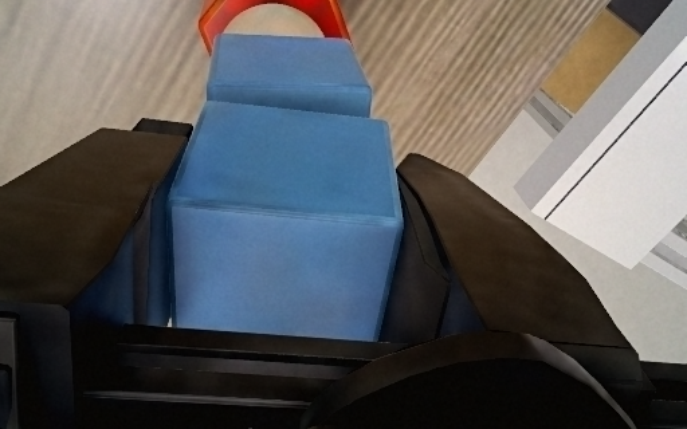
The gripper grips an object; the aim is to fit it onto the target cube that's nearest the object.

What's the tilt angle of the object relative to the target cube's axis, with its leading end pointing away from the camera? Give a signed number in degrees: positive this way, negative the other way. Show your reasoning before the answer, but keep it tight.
Leading end at [290, 187]
20 mm back along its center line: [282, 260]
If it were straight, that would be at [297, 252]
The difference has a component of 6.1 px further from the camera
At about 5.56 px/mm, that's 6.1 / 5.56 = 1.1 mm
Its rear end leans asin(1.1 / 20) = 3° that way, so its leading end points nearer to the camera
Answer: -3
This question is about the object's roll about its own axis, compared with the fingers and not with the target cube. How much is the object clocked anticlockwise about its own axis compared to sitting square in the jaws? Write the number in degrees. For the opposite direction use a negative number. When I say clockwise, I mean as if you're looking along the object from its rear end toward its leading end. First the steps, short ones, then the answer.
Across its leading end, its midline runs from [202, 178] to [375, 195]
Square in the fingers, that would run from [202, 176] to [375, 197]
So it's rolled about 1° anticlockwise
Answer: 1
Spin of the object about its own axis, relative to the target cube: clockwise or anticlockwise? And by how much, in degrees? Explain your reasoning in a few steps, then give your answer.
Across its leading end, its midline runs from [202, 178] to [375, 195]
Matched to the target cube, that would run from [203, 181] to [375, 192]
So it's rolled about 3° clockwise
Answer: Clockwise, 3°
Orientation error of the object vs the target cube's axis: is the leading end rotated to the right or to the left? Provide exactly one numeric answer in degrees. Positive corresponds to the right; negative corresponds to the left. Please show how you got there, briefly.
Leading end at [290, 187]
20 mm back along its center line: [282, 260]
If it were straight, that would be at [297, 252]
The difference has a component of 15.8 px to the left
At about 6.81 px/mm, that's 15.8 / 6.81 = 2.3 mm
Its rear end leans asin(2.3 / 20) = 7° that way, so its leading end points to the right
Answer: 7
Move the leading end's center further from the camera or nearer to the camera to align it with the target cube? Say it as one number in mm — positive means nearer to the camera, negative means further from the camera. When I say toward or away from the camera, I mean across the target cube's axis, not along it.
1.8
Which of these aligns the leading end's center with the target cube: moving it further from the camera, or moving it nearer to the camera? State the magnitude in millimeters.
Nearer, 1.8 mm
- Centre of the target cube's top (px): [288, 162]
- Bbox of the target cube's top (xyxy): [204, 80, 375, 231]
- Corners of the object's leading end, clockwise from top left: [203, 97], [389, 118], [362, 262], [202, 247]
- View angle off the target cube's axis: 27°
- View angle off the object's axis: 33°
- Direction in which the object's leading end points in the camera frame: [-0.01, -0.57, 0.82]
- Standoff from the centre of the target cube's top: 6.1 mm
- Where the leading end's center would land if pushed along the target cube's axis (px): [288, 171]
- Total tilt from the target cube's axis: 7°
